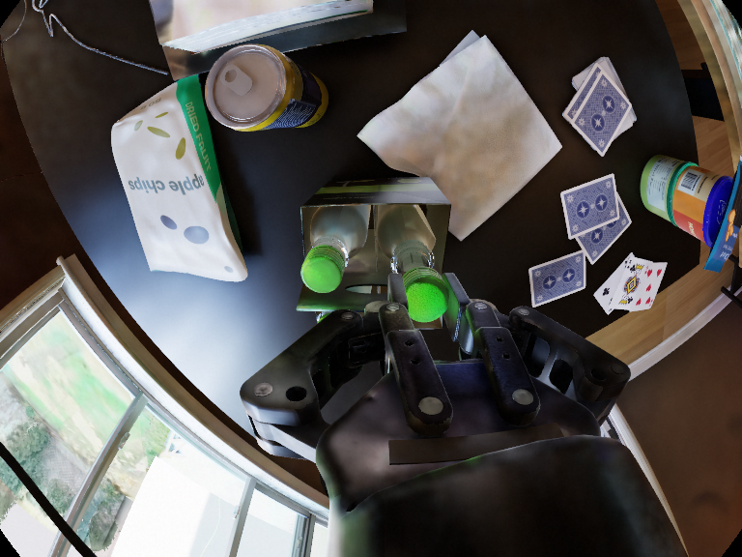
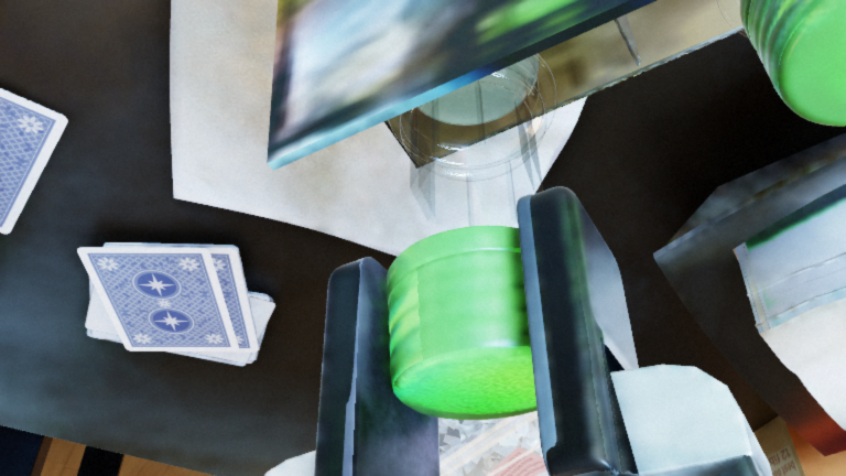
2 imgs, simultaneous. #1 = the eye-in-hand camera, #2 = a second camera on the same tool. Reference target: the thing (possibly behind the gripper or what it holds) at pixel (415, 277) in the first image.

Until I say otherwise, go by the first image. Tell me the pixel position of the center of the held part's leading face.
(421, 288)
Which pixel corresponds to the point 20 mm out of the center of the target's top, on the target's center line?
(419, 294)
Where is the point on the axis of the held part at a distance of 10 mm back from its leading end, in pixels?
(423, 295)
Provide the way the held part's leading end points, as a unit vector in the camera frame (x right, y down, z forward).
[-0.01, -0.32, 0.95]
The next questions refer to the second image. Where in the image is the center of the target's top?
(476, 190)
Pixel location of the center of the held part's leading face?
(476, 273)
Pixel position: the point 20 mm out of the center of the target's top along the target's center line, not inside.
(484, 292)
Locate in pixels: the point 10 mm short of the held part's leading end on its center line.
(482, 337)
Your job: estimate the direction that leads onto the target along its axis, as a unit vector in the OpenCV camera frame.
[0.00, -0.75, 0.66]
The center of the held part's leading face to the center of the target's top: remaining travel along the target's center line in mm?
15.2 mm
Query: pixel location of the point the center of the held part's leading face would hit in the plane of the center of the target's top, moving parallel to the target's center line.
(471, 197)
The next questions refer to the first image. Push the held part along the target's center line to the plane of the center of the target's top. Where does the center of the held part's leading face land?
(418, 275)
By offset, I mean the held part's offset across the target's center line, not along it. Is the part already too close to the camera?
Yes
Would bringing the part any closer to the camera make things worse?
Yes
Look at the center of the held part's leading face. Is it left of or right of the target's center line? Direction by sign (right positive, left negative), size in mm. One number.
1.7
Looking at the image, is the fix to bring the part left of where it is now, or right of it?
The fix is to bring it left.
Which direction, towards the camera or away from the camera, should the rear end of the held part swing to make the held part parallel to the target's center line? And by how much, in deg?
8.4° away
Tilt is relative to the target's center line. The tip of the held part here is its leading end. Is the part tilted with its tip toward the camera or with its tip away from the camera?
It's tilted 8.4° with its tip away from the camera.
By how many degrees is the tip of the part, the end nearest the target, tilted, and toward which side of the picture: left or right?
4.5° to the left
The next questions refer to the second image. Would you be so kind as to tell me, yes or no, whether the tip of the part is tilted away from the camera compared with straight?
No
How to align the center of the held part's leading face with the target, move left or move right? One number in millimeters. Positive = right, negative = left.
0.9
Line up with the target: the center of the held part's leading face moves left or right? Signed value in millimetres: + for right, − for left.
0.9
